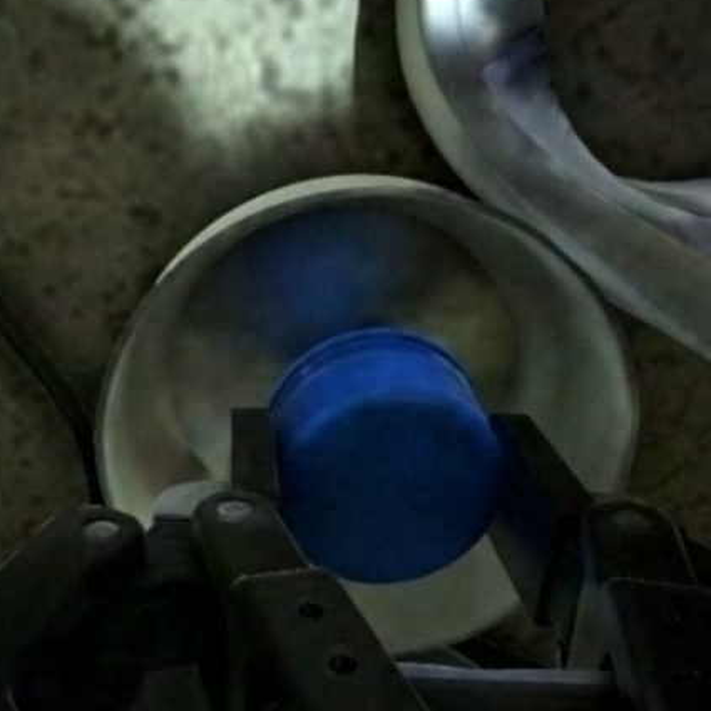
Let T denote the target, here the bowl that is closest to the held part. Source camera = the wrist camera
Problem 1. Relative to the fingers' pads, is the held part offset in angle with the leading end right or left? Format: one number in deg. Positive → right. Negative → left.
+1

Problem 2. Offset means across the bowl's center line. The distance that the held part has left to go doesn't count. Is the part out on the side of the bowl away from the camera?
No

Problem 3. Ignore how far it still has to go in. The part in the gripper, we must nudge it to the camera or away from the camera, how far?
Away from the camera, 9.1 mm.

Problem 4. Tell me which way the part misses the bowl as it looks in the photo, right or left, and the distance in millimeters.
Right, 3.2 millimeters
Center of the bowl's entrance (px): [360, 454]
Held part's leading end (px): [368, 426]
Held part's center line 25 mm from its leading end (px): [388, 493]
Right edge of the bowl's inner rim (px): [629, 382]
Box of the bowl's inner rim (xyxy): [104, 197, 629, 656]
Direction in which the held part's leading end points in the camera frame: [0.06, -0.43, 0.90]

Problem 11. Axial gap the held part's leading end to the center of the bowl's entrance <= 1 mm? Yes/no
No
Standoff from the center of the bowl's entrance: 5.7 mm
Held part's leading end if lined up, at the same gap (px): [364, 468]
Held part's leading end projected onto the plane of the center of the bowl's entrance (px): [364, 413]
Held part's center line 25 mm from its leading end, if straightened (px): [389, 492]
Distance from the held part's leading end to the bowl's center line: 9.6 mm
